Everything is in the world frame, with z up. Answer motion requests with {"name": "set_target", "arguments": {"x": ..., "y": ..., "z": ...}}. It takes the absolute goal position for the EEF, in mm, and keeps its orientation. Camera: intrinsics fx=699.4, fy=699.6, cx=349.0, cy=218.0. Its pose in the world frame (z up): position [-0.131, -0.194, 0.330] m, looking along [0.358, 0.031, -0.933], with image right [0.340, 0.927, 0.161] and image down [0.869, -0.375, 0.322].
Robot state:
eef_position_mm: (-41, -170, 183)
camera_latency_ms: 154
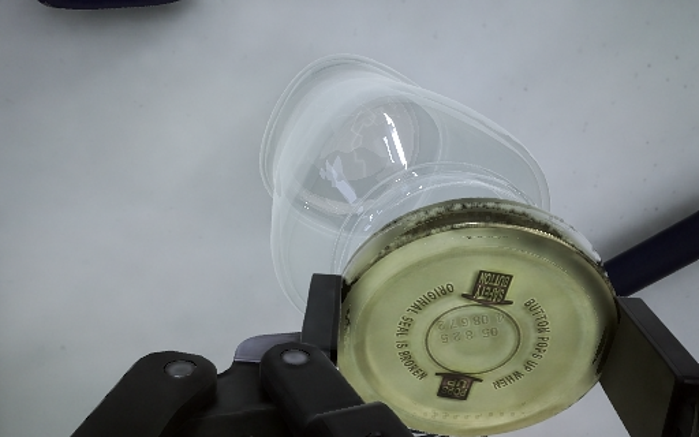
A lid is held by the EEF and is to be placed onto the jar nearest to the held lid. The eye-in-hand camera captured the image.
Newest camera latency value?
154 ms

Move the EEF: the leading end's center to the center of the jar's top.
{"name": "set_target", "arguments": {"x": -41, "y": -170, "z": 170}}

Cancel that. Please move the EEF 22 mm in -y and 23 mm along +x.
{"name": "set_target", "arguments": {"x": -18, "y": -192, "z": 183}}
